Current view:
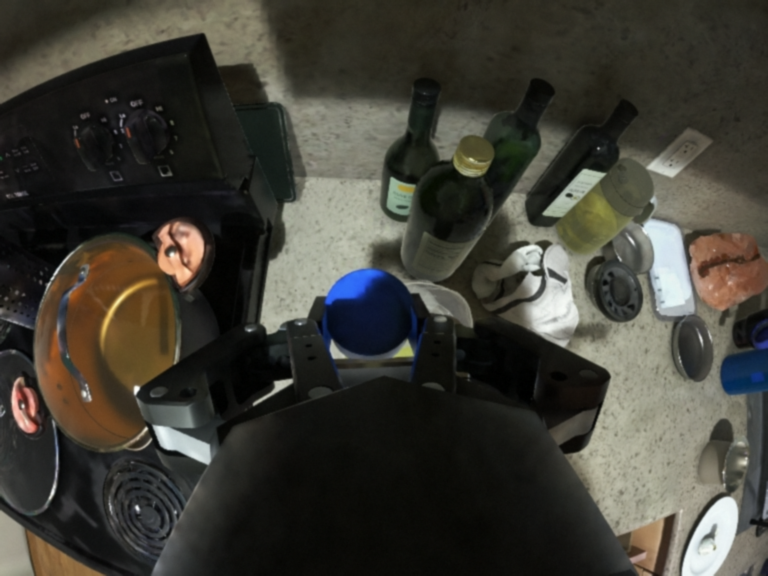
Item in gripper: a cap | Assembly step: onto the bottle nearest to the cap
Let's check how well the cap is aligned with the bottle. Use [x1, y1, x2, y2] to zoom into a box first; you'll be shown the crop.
[260, 160, 530, 430]
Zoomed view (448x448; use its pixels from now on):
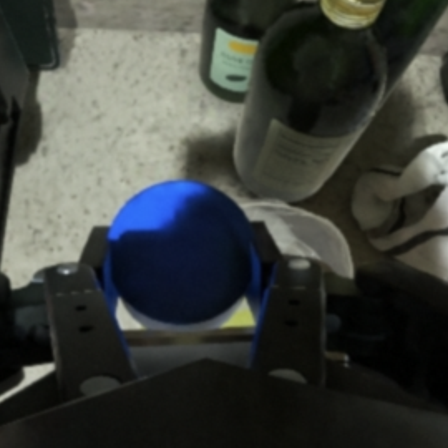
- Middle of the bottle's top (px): (250, 254)
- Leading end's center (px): (181, 273)
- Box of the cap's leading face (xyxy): [115, 212, 247, 339]
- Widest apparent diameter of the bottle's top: 100 px
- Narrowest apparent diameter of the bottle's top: 95 px
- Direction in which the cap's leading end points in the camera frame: [-0.04, 0.36, 0.93]
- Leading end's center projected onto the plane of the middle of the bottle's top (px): (180, 285)
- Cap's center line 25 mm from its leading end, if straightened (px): (183, 256)
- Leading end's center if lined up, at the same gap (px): (259, 238)
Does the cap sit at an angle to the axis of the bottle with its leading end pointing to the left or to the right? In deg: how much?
Right, 1°
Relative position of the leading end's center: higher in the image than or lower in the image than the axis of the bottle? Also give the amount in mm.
Lower, 11.7 mm
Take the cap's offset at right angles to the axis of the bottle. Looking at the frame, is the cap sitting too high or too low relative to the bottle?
Too low
